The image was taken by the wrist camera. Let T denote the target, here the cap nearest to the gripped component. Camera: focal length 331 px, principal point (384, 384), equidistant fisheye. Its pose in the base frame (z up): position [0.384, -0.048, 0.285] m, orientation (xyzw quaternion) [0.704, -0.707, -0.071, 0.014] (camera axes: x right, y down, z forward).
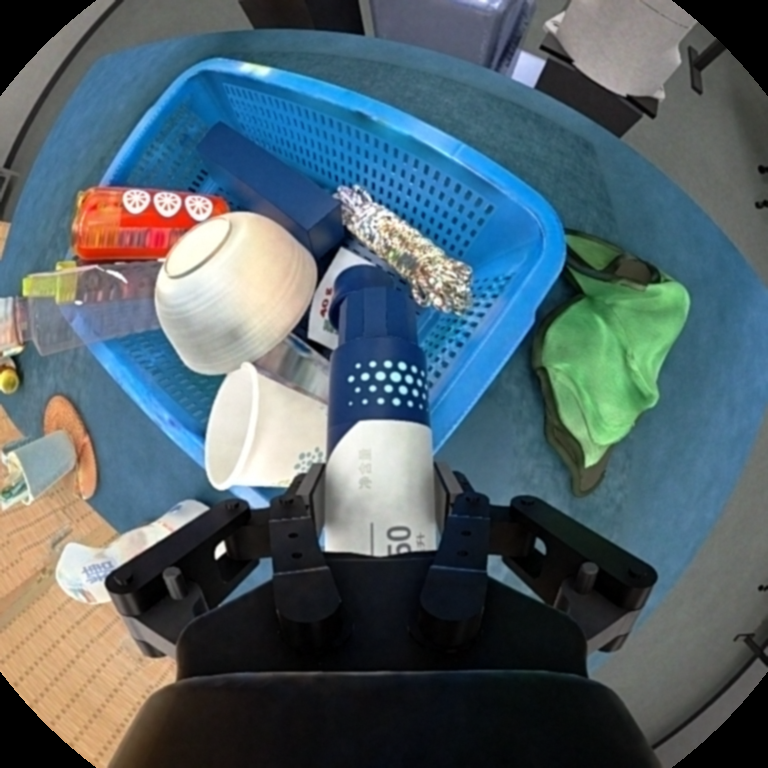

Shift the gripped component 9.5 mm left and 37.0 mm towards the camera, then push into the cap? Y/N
No. That move goes the wrong way. Tilt the gripped component's rear end 2° left and 13° towards the camera, pivoting on its leading end. Move the gripped component 9.5 mm left and 37.0 mm away from the camera. Then slide it straight in.

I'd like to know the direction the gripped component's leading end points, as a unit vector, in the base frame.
[0.88, 0.04, -0.48]

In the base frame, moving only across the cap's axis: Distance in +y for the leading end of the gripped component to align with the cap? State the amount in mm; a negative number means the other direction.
+14.7
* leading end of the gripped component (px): (378, 309)
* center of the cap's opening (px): (362, 317)
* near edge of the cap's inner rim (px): (363, 293)
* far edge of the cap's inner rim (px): (361, 338)
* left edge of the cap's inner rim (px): (331, 316)
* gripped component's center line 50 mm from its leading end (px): (378, 395)
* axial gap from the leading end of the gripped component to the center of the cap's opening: 31.0 mm
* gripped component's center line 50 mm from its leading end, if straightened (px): (375, 384)
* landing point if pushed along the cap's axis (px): (379, 276)
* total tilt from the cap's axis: 13°
